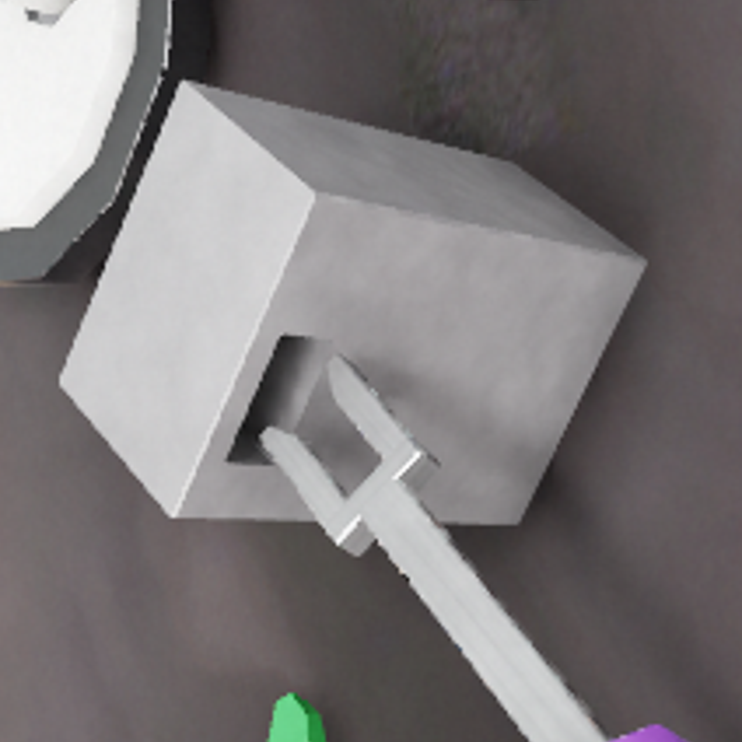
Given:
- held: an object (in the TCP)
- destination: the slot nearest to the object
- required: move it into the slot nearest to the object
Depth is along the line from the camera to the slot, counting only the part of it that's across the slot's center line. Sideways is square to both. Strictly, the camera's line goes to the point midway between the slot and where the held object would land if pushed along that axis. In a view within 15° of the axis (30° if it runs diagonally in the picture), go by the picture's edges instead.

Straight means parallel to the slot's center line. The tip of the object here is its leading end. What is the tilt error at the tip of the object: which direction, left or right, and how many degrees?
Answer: Right, 5°
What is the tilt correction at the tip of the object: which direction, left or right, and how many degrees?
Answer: Left, 5°
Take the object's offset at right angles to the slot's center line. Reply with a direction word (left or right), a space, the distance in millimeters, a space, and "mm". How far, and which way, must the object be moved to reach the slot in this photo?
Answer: left 2.4 mm
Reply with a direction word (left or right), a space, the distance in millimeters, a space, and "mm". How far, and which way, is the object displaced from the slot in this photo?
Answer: right 2.4 mm
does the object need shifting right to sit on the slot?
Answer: no
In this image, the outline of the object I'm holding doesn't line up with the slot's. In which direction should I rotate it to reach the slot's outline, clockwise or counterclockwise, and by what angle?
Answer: Counterclockwise, 22°.
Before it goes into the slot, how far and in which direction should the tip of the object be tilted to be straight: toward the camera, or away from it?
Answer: 5° toward the camera
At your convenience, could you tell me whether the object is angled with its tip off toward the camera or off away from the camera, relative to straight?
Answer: Away
